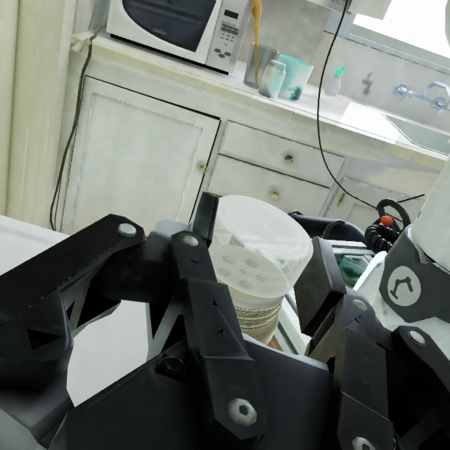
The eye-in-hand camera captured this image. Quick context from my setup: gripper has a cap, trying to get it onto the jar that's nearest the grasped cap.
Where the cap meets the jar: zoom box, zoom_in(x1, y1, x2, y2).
zoom_in(180, 200, 340, 360)
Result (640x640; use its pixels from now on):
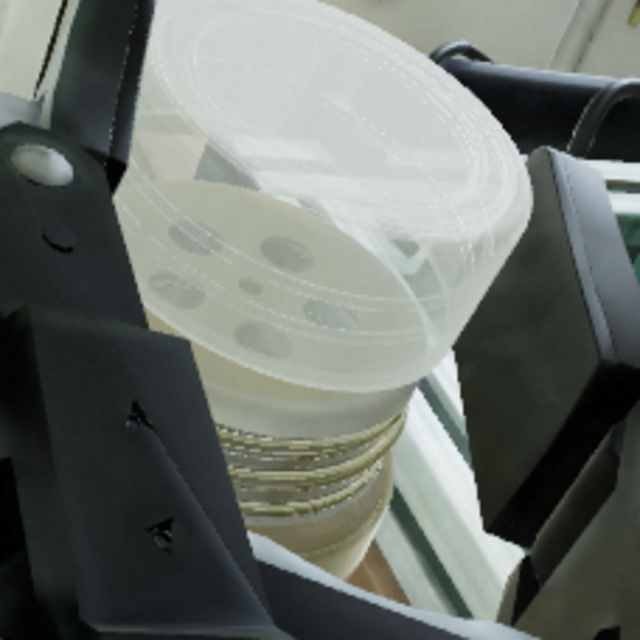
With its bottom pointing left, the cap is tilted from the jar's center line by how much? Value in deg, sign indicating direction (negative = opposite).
6
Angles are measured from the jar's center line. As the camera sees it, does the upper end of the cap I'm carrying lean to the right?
Yes
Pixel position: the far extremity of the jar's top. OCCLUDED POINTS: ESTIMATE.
x=285, y=196
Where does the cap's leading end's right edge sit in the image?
x=453, y=334
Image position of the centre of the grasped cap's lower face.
x=264, y=239
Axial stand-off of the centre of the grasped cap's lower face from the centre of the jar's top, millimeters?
4.6 mm
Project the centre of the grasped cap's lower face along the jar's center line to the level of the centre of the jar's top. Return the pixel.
x=250, y=274
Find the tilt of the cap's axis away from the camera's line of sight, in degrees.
59°
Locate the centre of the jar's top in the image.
x=251, y=284
